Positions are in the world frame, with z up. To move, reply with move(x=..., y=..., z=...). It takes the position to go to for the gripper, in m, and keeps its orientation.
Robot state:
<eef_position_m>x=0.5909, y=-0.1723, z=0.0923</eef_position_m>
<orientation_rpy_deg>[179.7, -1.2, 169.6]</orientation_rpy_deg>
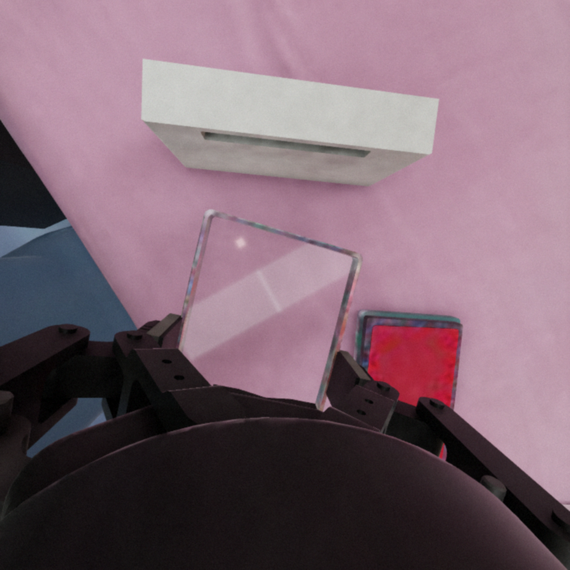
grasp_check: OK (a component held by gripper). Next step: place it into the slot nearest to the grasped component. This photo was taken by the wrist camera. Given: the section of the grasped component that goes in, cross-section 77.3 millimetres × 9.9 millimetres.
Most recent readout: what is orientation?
[179.7, -1.2, 169.6]
